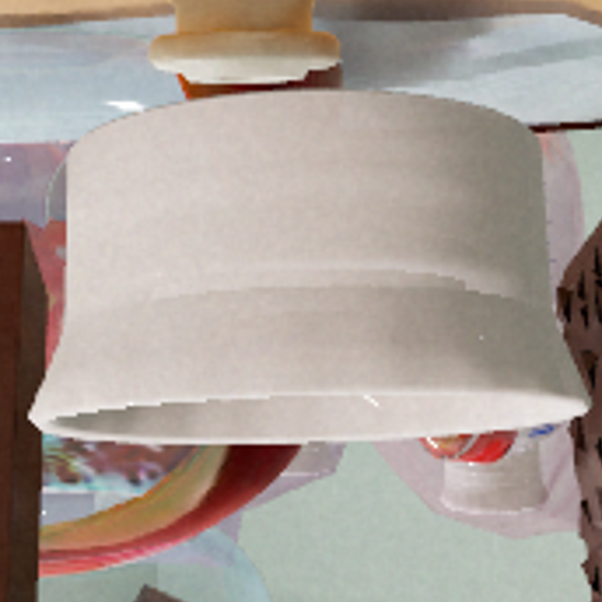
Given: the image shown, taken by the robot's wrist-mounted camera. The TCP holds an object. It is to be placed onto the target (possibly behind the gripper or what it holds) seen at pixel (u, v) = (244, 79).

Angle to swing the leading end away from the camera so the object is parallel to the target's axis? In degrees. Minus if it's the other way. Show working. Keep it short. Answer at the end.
If it were straight, the object would be seen about 89° from end-on
It's seen about 75° from end-on
Its tail end leans 89 - 75 = 14° nearer to the camera, so its leading end points further from the camera
So: -14
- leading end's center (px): (305,158)
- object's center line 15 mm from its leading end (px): (309,326)
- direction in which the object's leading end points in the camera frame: [-0.03, -0.97, 0.25]
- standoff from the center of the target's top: 7.2 mm
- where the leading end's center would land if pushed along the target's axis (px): (303,77)
